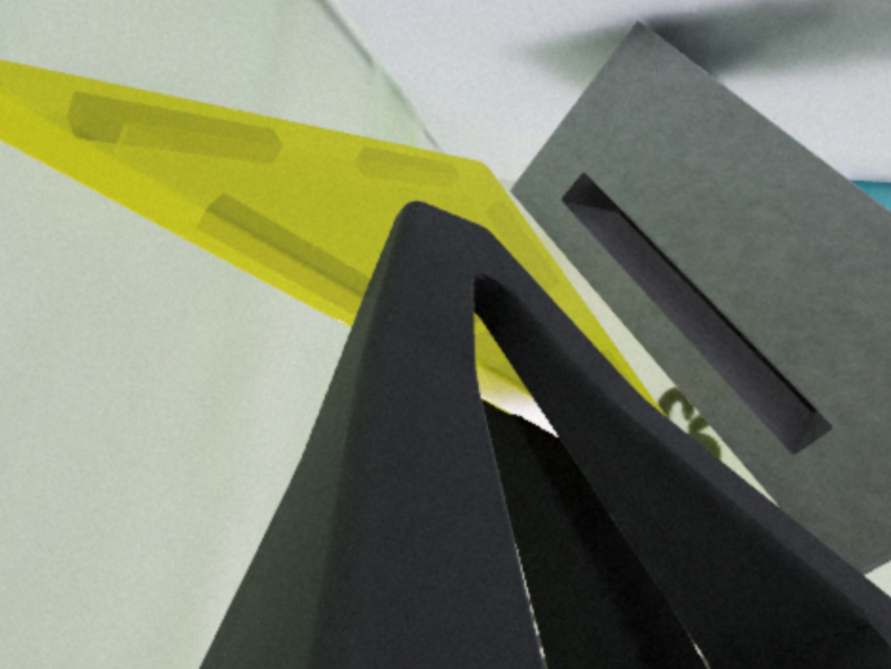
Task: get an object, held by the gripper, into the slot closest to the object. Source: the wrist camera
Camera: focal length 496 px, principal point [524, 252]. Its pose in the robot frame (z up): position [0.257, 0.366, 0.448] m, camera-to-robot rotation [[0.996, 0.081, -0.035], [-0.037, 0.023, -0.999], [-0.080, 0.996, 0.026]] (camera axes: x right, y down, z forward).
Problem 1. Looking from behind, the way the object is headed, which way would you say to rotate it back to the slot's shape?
Counterclockwise.
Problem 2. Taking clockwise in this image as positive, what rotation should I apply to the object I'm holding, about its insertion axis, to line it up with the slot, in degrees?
-6°
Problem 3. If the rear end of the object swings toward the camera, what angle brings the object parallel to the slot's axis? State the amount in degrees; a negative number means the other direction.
-2
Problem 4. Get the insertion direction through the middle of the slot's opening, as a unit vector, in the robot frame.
[0.55, -0.83, 0.00]
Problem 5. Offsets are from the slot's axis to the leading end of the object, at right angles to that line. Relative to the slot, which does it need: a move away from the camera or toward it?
toward
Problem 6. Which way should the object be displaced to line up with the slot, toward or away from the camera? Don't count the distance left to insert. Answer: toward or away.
toward
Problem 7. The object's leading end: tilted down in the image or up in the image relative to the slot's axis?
Up
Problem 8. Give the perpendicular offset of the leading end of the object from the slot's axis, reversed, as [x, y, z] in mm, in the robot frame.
[6.4, 4.2, -2.7]
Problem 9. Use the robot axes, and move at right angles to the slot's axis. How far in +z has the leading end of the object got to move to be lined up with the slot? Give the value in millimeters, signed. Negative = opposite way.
-2.7
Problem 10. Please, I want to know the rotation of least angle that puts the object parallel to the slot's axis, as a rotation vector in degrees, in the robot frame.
[-2, -1, 2]
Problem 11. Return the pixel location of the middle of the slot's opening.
[675, 295]
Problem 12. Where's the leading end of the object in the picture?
[576, 311]
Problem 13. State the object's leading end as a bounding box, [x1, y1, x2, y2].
[469, 161, 719, 503]
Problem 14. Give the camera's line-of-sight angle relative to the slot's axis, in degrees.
19
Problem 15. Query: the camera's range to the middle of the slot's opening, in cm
11.6 cm
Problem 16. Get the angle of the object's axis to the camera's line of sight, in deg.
29
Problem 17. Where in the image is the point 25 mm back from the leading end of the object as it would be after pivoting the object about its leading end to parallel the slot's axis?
[488, 324]
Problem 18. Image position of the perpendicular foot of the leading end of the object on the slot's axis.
[616, 302]
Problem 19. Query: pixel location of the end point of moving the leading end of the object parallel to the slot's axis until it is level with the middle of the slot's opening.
[641, 302]
